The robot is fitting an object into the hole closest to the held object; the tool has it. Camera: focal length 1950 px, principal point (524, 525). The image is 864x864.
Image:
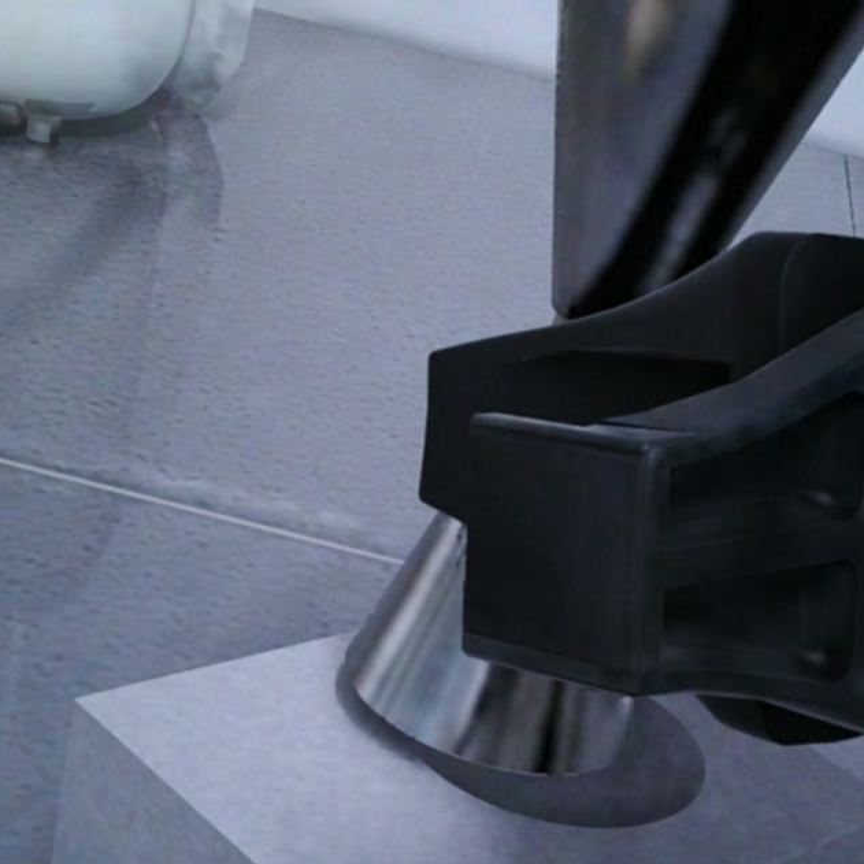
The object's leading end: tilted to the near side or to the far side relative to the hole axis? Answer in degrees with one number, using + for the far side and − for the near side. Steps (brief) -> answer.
Leading end at (489, 693)
50 mm back along its center line: (595, 362)
If it were straight, that would be at (570, 361)
The difference has a component of 6.6 px to the far side
At about 2.53 px/mm, that's 6.6 / 2.53 = 2.6 mm
Its top leans asin(2.6 / 50) = 3° that way, so its leading end points to the near side
=> -3
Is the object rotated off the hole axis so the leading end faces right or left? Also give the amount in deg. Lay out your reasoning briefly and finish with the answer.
Leading end at (489, 693)
50 mm back along its center line: (595, 362)
If it were straight, that would be at (570, 361)
The difference has a component of 24.5 px right
At about 7.75 px/mm, that's 24.5 / 7.75 = 3.2 mm
Its top leans asin(3.2 / 50) = 4° that way, so its leading end points left
=> 4° left
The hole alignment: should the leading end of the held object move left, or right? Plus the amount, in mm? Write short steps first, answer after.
Leading end at (489, 693), hole at (552, 735)
Gap along the axis ≈ 3.3 mm
Pushed straight in, it lands at (484, 714)
Its miss has a component of 70.6 px left
Scale that way ≈ 7.19 px/mm
Offset = 70.6 / 7.19 = 9.8 mm
=> 9.8 mm right
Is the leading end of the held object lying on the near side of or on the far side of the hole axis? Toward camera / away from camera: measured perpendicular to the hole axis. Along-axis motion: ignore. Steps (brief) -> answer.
Leading end at (489, 693), hole at (552, 735)
Gap along the axis ≈ 3.3 mm
Pushed straight in, it lands at (484, 714)
Its miss has a component of 4.1 px to the far side
Scale that way ≈ 3.58 px/mm
Offset = 4.1 / 3.58 = 1.1 mm
=> far side
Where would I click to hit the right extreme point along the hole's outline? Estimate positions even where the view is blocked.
(705, 774)
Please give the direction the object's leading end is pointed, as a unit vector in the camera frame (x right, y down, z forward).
[-0.28, 0.89, 0.36]
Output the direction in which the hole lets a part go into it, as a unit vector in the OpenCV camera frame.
[-0.21, 0.89, 0.41]
